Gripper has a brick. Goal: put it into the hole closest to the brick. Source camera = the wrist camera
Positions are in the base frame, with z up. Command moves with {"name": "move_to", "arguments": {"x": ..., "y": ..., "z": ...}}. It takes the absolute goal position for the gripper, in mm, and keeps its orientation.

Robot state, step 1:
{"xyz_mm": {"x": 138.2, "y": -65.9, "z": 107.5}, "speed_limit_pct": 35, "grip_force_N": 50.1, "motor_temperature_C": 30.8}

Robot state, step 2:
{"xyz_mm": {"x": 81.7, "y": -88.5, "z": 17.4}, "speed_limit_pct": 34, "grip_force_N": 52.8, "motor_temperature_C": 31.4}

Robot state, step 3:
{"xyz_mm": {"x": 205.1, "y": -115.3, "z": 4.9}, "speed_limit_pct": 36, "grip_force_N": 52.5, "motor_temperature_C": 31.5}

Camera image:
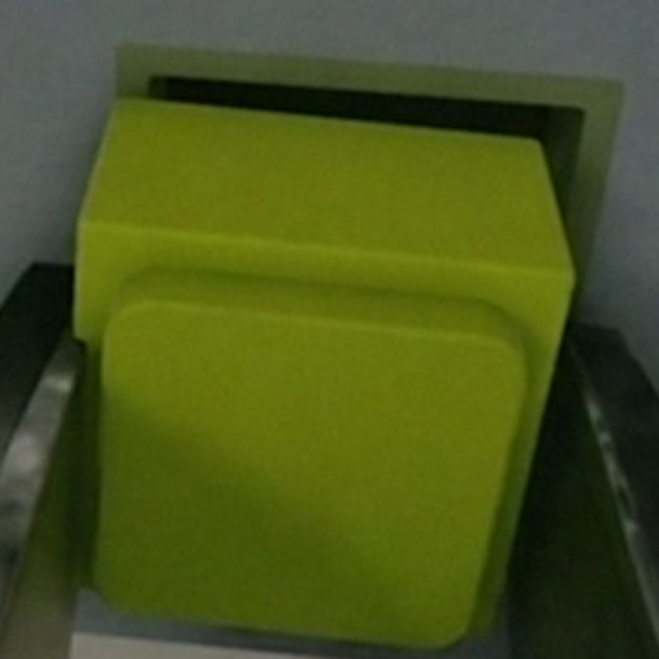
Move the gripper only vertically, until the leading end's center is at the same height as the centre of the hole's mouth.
{"name": "move_to", "arguments": {"x": 205.1, "y": -115.3, "z": 3.9}}
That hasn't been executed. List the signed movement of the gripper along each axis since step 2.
{"x": 123.4, "y": -26.8, "z": -12.5}
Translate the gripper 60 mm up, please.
{"name": "move_to", "arguments": {"x": 205.1, "y": -115.3, "z": 64.9}}
